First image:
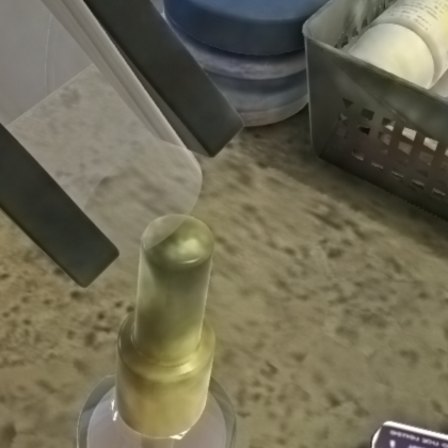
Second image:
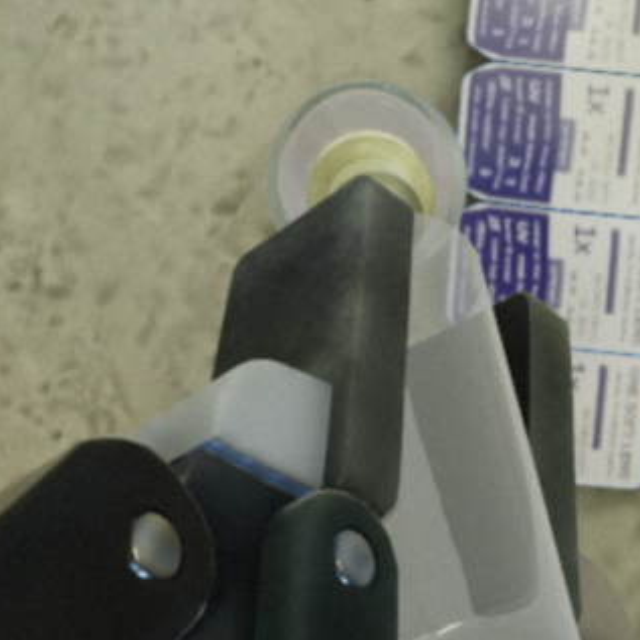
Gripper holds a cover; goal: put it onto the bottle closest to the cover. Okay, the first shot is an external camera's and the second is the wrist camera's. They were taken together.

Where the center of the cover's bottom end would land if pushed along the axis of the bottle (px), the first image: (138, 239)
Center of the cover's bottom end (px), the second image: (390, 284)
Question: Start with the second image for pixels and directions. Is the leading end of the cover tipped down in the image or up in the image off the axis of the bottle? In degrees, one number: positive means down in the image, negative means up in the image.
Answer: -29.7
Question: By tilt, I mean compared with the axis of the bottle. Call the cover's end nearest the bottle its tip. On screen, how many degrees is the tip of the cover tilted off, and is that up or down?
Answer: 29.7°, up
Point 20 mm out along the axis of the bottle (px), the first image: (186, 147)
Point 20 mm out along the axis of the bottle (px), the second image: (378, 244)
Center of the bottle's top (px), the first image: (178, 238)
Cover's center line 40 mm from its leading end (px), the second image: (439, 570)
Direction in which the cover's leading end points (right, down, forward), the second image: [-0.13, -0.53, 0.84]
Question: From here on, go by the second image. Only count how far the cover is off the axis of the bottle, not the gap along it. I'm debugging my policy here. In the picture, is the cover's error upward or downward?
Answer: Downward
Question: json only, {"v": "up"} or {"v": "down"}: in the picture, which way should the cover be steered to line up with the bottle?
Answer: {"v": "up"}
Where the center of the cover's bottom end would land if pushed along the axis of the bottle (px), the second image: (387, 271)
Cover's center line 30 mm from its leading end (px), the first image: (29, 59)
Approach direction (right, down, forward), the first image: [-0.13, 0.72, 0.68]
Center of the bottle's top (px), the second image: (374, 220)
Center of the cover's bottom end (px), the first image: (140, 200)
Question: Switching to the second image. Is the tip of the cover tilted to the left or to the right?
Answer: The tip is tilted to the left.
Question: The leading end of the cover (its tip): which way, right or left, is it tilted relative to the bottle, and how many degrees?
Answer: Left, 4.8°
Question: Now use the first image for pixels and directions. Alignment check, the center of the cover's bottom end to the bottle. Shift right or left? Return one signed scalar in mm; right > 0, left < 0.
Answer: 6.3
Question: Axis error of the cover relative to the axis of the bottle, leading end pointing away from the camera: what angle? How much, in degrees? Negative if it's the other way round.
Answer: 1.4
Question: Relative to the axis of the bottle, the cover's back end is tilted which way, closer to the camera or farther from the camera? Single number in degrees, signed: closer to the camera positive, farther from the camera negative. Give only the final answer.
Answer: 1.4
